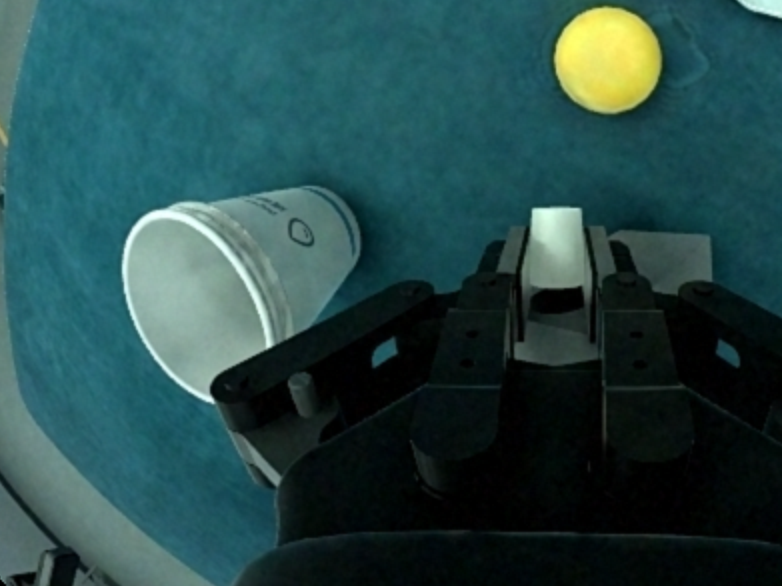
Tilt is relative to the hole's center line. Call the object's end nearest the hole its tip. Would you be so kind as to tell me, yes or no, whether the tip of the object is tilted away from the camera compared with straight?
No

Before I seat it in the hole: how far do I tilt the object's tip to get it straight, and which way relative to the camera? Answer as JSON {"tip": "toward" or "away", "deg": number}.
{"tip": "away", "deg": 10.2}

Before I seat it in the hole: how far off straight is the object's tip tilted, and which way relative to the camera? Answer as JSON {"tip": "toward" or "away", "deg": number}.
{"tip": "toward", "deg": 10.2}

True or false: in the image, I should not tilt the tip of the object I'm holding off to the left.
True

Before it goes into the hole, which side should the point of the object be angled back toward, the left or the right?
It should be angled back toward the right.
